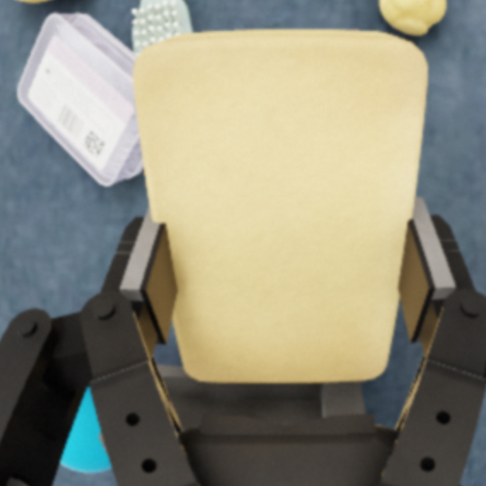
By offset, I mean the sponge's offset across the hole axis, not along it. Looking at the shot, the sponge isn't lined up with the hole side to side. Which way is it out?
Right

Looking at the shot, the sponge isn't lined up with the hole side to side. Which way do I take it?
Left

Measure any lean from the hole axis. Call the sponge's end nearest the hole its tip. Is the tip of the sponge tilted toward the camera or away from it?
away

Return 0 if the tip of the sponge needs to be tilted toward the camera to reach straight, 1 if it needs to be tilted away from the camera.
0

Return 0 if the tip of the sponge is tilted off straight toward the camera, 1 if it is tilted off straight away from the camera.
1
